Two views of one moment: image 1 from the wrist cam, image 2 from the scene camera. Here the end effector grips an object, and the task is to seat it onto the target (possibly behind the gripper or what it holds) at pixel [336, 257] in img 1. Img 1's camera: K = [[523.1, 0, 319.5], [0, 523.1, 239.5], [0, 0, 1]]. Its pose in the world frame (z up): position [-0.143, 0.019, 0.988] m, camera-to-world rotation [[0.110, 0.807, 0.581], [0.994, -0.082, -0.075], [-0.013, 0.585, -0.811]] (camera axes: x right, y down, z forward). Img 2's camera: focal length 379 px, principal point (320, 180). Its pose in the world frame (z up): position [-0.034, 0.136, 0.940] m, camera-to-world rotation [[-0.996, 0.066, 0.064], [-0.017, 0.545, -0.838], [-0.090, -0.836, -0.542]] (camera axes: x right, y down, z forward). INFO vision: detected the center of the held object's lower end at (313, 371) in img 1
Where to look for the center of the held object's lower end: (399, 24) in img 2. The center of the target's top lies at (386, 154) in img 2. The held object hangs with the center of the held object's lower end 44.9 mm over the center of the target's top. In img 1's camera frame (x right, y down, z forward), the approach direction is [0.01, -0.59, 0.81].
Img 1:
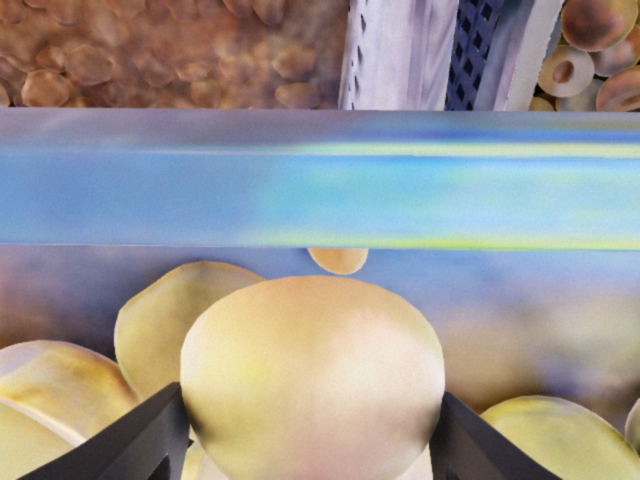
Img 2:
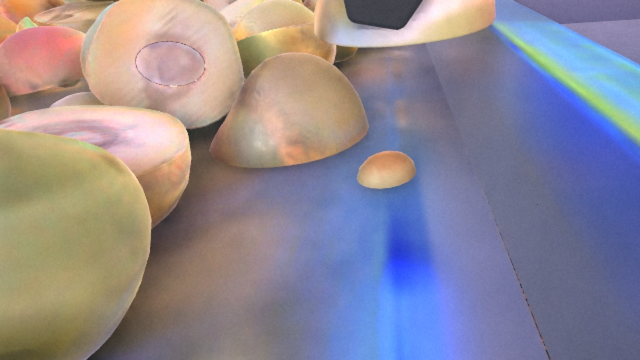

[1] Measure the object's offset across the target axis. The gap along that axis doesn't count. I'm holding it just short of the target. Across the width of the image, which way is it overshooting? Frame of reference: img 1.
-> To the left.
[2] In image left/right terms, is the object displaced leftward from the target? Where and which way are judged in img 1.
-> Yes
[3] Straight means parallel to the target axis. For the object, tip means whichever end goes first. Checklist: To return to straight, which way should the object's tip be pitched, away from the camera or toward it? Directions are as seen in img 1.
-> The tip should be pitched 2° away from the camera.
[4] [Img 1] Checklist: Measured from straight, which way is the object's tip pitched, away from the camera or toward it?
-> The tip is pitched 2° toward the camera.
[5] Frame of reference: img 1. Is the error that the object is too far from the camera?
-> No
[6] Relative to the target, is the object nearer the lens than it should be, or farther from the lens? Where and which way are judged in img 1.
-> Nearer
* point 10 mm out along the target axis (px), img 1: (337, 280)
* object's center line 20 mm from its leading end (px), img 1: (311, 459)
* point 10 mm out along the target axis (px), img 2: (387, 130)
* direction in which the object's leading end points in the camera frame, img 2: [0.12, 0.83, 0.54]
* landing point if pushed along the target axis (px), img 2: (396, 147)
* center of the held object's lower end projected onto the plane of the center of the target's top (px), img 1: (317, 247)
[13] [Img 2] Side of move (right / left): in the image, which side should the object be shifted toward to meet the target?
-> Left
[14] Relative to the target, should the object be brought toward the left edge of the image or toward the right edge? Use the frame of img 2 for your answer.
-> It should be brought toward the left edge.
